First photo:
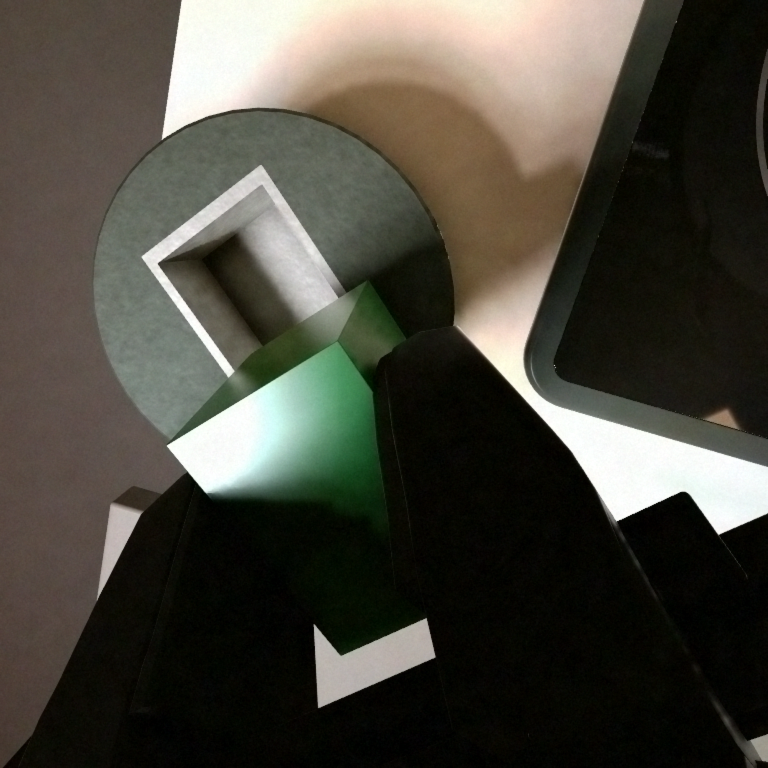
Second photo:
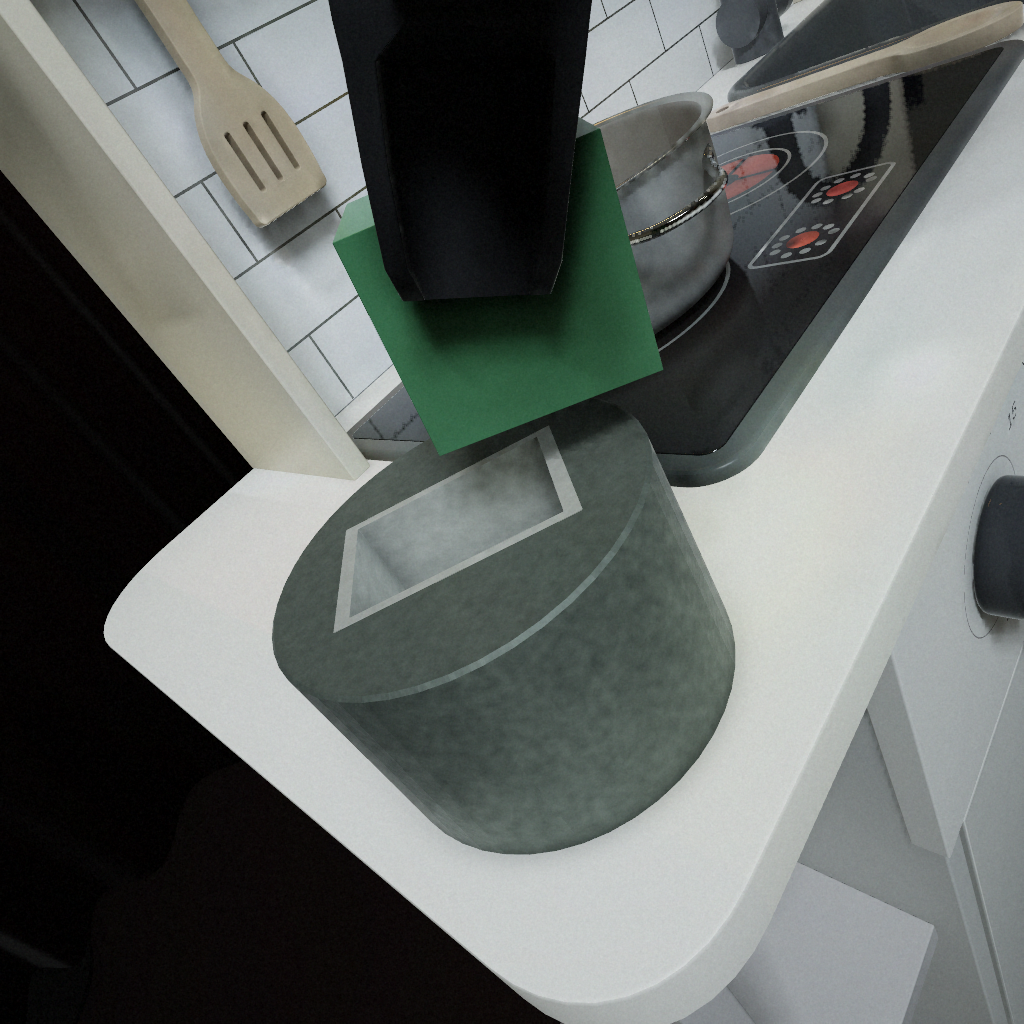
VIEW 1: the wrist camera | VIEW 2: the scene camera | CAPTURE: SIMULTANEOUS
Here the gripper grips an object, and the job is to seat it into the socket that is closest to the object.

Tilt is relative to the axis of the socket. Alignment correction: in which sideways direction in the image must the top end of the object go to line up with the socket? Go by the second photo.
Left

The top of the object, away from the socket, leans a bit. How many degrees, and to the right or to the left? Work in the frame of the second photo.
6.0° to the right

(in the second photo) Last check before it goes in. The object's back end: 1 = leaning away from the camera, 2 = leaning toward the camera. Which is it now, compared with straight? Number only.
2

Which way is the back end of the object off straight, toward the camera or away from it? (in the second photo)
Toward the camera, by 2.8°.

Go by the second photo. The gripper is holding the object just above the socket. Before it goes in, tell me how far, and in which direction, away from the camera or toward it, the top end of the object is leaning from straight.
2.8 degrees, toward the camera

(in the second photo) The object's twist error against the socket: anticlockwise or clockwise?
The twist error is clockwise.

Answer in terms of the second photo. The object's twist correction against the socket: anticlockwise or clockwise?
The twist correction is anticlockwise.

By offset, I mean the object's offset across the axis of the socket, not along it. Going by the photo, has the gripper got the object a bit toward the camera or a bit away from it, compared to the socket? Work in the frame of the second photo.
A bit away from the camera, 5.7 mm.

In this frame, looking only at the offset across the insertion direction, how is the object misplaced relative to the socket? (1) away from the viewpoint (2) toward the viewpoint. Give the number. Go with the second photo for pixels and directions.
1

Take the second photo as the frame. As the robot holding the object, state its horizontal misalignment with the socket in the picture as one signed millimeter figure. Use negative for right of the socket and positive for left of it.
-26.3 mm

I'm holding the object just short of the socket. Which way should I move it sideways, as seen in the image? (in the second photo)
Left.
